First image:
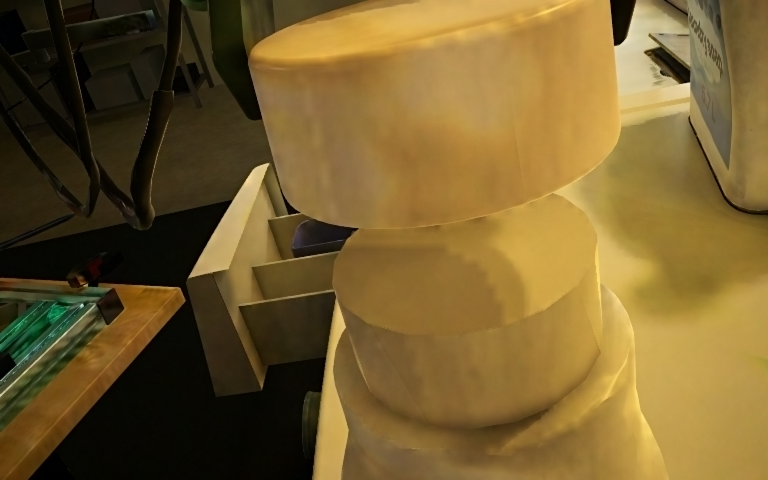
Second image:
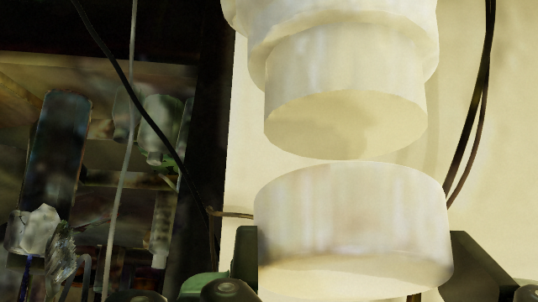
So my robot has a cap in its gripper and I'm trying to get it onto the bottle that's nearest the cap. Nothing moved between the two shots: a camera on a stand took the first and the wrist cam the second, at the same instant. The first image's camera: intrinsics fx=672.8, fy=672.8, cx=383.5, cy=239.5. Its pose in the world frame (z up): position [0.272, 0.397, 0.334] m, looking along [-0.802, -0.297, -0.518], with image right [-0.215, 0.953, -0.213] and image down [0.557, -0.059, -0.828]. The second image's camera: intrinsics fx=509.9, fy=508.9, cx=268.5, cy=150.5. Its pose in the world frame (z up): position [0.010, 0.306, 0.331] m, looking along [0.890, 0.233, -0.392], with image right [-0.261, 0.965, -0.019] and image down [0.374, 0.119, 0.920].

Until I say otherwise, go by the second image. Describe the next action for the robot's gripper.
Swing the cap's back end 5 degrees away from the camera, pivoting on its leading end. Shift the cap 5 mm toward the camera. Then guide it straight on.
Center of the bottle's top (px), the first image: [459, 247]
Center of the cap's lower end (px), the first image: [446, 154]
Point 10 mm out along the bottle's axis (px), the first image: [451, 206]
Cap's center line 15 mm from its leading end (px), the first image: [431, 75]
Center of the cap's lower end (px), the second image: [346, 201]
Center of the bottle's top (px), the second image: [344, 130]
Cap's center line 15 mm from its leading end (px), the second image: [349, 244]
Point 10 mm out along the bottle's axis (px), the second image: [345, 157]
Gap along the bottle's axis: 24 mm
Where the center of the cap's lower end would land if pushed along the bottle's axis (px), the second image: [343, 136]
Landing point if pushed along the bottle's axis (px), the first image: [465, 258]
